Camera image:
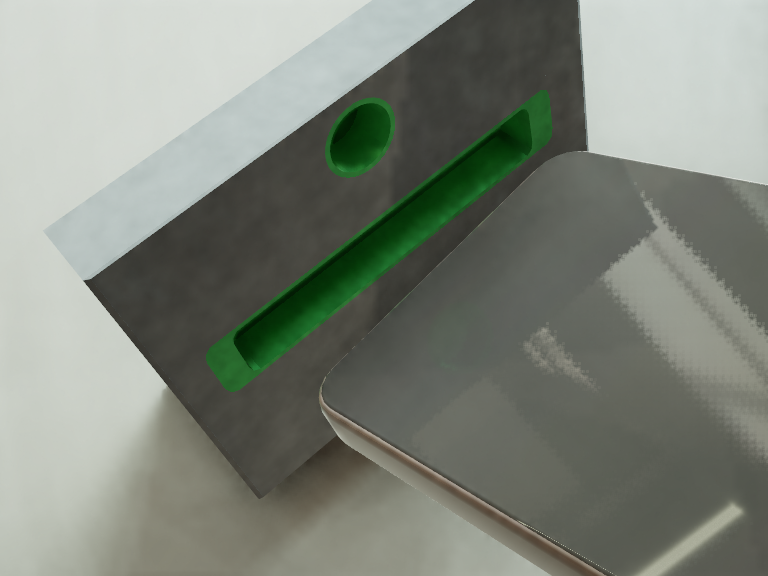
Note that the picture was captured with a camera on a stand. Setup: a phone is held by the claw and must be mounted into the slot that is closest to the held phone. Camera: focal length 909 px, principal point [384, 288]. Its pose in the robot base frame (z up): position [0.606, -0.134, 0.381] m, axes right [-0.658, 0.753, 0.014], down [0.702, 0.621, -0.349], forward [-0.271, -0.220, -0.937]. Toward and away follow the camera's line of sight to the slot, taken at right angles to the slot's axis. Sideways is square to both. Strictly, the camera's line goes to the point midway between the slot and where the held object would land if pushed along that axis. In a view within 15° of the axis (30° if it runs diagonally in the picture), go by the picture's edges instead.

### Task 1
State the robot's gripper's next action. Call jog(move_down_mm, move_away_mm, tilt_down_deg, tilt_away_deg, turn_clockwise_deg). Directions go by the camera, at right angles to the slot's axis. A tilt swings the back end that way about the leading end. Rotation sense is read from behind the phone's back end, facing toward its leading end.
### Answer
jog(0.2, -0.2, 13, 13, -1)
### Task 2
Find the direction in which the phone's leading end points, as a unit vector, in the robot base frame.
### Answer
[0.03, -0.79, -0.61]
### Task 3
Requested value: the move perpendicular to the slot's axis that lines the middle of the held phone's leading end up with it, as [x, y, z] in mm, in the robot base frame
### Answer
[0.2, -0.1, 0.1]
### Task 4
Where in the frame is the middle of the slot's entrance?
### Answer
[393, 236]
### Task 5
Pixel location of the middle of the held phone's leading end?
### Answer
[447, 279]
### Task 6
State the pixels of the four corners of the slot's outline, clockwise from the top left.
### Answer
[229, 337], [527, 104], [533, 150], [253, 374]
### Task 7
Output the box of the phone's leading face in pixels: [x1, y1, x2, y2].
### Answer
[312, 152, 561, 419]
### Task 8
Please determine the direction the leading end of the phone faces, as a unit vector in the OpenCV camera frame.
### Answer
[-0.63, -0.26, 0.74]
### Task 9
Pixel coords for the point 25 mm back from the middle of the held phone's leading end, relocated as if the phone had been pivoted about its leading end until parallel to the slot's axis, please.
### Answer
[530, 345]
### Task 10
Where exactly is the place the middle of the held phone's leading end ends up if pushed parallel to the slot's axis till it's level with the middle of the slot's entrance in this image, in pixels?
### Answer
[394, 236]
